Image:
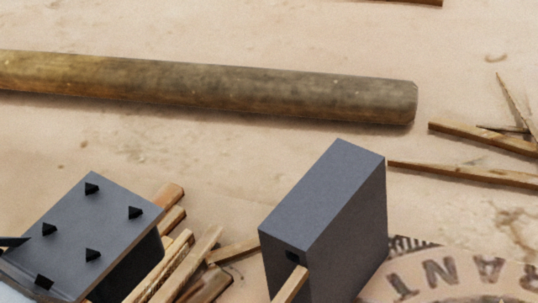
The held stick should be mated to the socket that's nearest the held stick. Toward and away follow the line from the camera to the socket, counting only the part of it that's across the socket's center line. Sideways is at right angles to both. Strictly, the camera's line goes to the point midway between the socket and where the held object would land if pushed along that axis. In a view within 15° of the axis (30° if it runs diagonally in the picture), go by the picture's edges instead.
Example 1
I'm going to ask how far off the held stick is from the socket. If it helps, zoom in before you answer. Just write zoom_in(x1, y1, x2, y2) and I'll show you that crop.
zoom_in(250, 203, 350, 303)
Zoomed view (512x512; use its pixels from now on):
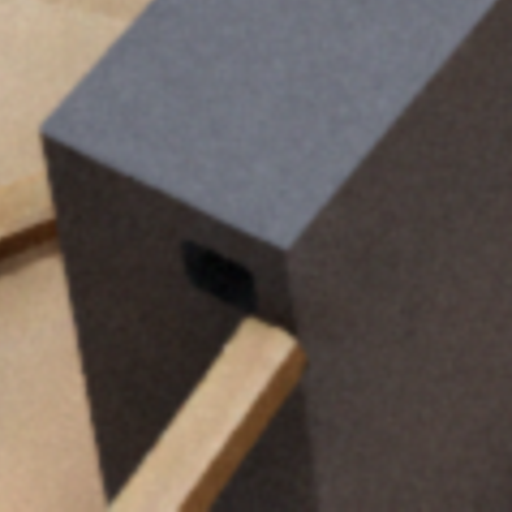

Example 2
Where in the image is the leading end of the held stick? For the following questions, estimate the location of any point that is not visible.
(277, 340)

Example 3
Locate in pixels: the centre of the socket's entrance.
(219, 276)

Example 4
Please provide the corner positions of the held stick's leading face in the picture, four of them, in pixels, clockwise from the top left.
(242, 313), (293, 336), (313, 368), (261, 345)

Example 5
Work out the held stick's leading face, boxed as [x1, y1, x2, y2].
[242, 313, 313, 368]

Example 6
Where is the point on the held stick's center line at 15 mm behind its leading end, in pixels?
(164, 503)

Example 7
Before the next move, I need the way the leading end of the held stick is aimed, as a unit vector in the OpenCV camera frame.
[0.56, -0.74, 0.37]

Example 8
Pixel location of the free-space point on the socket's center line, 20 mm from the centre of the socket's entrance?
(61, 463)

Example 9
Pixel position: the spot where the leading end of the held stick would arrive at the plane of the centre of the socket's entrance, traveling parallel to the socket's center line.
(295, 319)

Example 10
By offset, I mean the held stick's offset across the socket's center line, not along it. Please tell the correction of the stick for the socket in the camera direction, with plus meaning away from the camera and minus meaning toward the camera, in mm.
+2.5 mm

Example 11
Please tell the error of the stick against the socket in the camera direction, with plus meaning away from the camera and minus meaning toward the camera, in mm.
-2.5 mm

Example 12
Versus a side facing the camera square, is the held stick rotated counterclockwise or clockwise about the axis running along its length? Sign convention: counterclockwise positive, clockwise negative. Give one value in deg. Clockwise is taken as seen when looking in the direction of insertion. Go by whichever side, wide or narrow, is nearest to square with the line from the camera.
35

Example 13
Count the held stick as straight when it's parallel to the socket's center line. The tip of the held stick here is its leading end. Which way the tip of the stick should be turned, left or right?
It should be turned to the right.

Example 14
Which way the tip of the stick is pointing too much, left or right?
It points too much to the left.

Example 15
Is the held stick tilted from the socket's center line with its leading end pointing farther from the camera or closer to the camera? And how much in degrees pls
Closer, 11°

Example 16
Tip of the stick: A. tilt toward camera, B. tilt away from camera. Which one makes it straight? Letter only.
B
